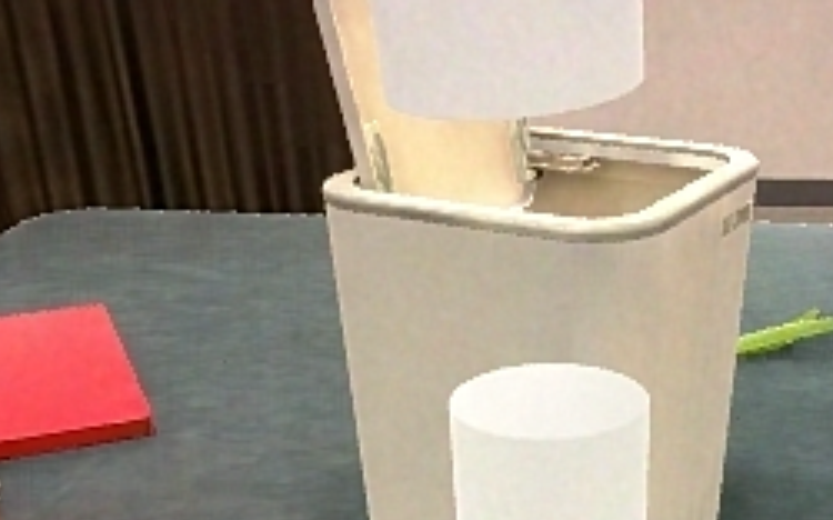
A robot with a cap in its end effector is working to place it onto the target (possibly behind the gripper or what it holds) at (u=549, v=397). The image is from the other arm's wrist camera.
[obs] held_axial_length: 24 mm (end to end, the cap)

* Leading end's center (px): (513, 86)
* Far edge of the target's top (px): (547, 360)
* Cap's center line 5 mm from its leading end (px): (508, 24)
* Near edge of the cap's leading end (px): (513, 120)
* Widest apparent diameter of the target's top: 201 px
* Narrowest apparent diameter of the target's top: 77 px
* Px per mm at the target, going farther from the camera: 3.8
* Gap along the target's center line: 28 mm
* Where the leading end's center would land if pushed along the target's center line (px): (522, 386)
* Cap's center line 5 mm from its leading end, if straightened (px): (512, 24)
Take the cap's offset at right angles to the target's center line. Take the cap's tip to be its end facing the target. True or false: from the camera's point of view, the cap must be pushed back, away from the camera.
False
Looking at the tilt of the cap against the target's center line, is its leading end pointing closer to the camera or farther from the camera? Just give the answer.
Farther
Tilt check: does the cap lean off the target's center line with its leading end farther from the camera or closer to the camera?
Farther
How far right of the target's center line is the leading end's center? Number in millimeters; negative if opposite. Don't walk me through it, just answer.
-3
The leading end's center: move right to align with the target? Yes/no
Yes
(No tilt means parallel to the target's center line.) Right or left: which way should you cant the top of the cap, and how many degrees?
Right, 4 degrees
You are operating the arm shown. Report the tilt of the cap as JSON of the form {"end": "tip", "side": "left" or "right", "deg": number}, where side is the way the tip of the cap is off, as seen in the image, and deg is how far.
{"end": "tip", "side": "right", "deg": 4}
